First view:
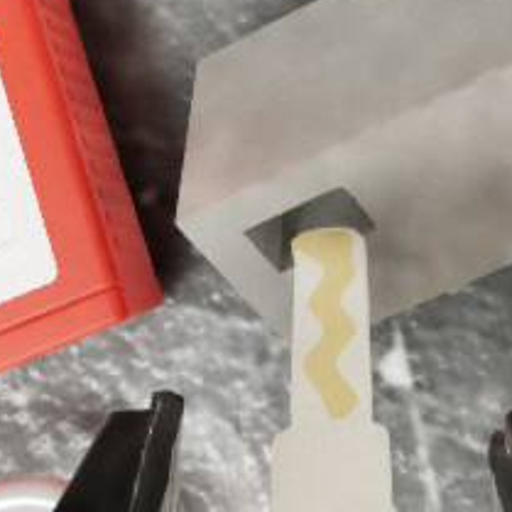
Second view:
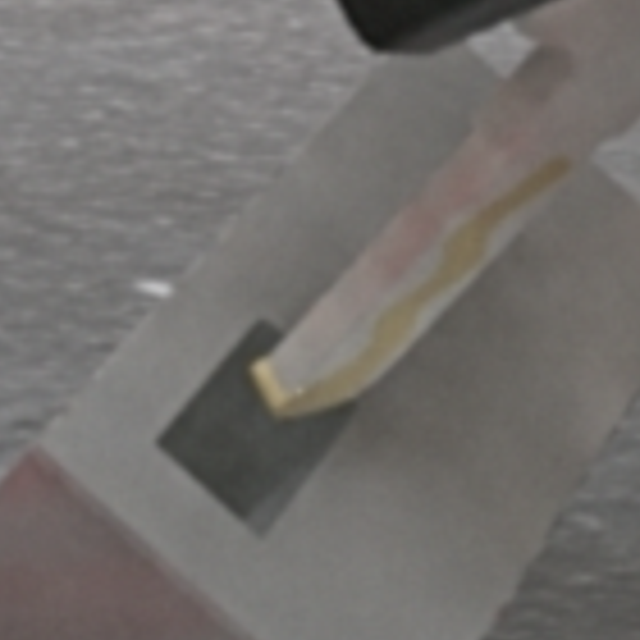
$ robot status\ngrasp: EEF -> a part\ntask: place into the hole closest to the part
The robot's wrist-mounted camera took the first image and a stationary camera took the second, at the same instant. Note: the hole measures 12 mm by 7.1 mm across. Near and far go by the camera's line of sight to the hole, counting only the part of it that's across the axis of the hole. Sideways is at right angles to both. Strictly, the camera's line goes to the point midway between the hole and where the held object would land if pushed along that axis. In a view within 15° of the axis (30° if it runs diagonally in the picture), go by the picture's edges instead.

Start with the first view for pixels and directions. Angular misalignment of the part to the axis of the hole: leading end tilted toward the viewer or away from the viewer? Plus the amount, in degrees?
Away, 2°
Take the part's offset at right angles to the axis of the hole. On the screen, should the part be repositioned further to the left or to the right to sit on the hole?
It should be repositioned further to the left.
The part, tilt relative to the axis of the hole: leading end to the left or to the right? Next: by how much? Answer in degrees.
0°
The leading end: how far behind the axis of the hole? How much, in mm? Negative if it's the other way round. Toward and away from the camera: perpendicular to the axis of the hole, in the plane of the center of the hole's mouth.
-0.7
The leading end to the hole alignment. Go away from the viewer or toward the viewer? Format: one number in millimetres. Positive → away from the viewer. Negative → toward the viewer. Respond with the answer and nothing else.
0.7
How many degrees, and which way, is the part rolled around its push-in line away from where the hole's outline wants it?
27° clockwise.
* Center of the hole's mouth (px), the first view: [310, 229]
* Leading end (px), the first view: [328, 235]
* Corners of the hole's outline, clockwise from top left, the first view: [241, 231], [342, 184], [379, 228], [279, 273]
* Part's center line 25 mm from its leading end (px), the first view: [328, 461]
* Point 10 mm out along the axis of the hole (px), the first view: [309, 311]
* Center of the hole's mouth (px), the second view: [261, 423]
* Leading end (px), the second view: [296, 395]
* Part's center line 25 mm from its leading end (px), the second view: [573, 98]
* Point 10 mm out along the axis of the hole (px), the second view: [365, 319]
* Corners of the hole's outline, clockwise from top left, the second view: [261, 313], [363, 405], [261, 540], [152, 442]
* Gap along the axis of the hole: 1.3 mm
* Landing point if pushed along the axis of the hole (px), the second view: [283, 408]
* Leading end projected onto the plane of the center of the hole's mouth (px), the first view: [328, 224]
